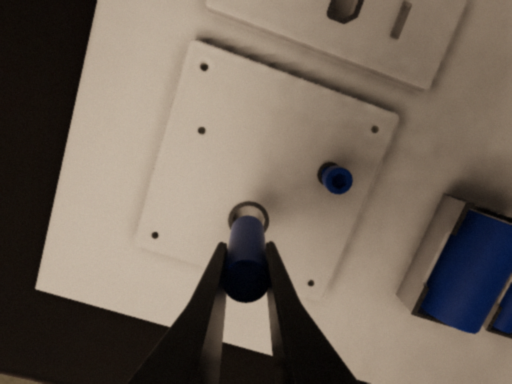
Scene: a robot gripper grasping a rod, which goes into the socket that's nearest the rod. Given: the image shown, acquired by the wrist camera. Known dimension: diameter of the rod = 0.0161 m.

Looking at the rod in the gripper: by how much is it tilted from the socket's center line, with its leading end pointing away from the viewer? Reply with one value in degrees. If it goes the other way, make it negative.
-1
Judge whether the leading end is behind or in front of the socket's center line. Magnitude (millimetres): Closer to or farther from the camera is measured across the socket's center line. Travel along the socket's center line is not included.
0.1 mm in front
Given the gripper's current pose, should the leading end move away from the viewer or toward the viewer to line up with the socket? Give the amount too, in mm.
0.1 mm away
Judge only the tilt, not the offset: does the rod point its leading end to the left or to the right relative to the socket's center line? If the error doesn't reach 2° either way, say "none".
none
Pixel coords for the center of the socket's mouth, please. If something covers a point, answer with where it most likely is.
(248, 221)
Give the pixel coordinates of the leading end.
(247, 230)
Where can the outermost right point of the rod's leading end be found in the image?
(264, 230)
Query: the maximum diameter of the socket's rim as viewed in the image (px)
32
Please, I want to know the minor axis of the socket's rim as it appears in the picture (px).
30
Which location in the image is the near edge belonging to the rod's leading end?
(247, 215)
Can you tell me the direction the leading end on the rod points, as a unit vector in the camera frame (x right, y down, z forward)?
[-0.01, -0.23, 0.97]
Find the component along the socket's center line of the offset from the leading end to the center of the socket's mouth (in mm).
15.6
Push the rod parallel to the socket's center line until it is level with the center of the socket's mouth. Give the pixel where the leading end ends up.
(247, 221)
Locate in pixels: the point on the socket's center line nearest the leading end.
(248, 231)
